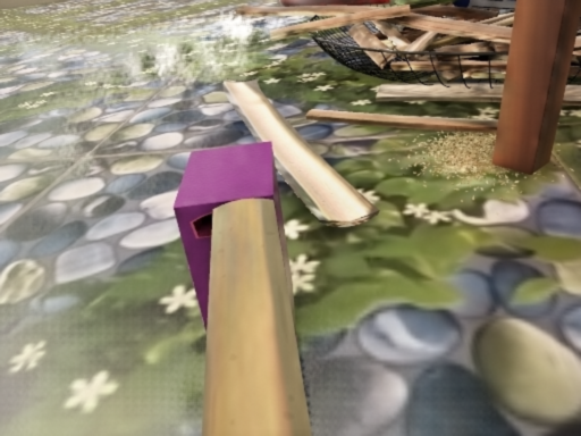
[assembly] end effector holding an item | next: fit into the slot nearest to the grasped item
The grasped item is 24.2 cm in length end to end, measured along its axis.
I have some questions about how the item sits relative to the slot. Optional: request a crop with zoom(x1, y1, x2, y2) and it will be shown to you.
zoom(120, 150, 350, 380)
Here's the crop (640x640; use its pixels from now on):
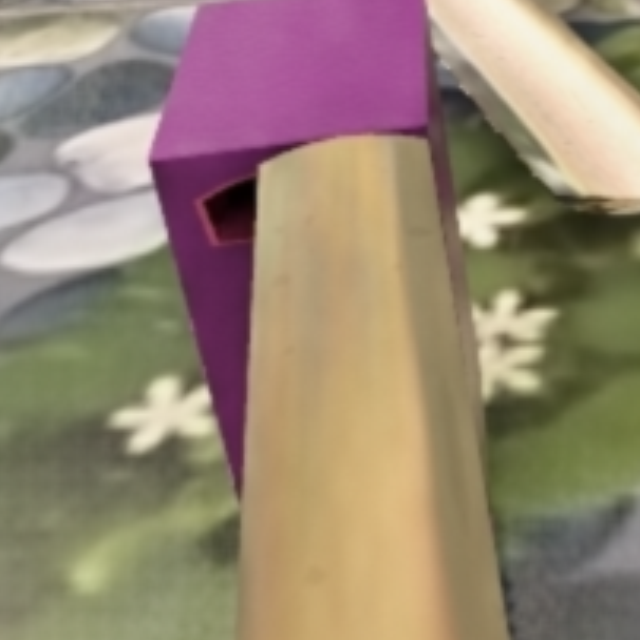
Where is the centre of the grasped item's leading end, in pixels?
(345, 159)
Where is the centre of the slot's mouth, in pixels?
(297, 200)
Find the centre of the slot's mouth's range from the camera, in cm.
20.0 cm
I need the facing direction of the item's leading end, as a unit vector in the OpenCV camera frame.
[-0.10, -0.49, 0.86]
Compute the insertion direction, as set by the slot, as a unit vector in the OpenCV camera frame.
[-0.04, -0.48, 0.87]
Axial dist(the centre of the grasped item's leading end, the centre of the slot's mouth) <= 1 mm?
no
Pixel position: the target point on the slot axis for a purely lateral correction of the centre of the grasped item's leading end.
(294, 219)
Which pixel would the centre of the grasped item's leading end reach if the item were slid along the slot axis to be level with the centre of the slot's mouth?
(346, 140)
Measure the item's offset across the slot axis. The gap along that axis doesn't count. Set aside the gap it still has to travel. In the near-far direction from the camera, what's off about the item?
It's too near the camera.
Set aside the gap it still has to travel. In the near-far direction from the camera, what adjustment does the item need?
Move it farther from the camera.
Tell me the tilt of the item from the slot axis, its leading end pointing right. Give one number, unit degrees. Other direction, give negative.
-3.5
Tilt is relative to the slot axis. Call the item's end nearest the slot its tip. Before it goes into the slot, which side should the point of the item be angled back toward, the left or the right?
It should be angled back toward the right.
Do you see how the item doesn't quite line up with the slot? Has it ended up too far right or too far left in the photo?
It's ended up too far right.
